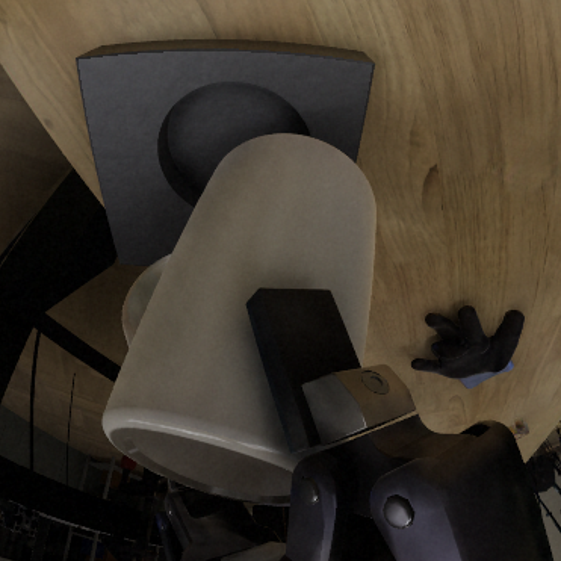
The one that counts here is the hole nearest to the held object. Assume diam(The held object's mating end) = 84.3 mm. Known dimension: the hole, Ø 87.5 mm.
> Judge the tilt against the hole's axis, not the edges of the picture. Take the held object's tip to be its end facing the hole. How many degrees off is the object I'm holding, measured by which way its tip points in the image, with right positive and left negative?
9°
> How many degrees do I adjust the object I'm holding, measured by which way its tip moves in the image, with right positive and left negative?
-9°
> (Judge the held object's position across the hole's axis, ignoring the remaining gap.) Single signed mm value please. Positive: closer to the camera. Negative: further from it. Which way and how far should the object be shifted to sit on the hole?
9.5
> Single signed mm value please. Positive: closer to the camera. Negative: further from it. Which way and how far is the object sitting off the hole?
-9.5
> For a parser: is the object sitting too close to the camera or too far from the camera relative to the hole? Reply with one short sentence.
It is too far from the camera.
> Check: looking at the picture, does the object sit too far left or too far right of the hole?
Too far right
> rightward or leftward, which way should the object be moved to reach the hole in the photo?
leftward
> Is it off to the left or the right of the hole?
right
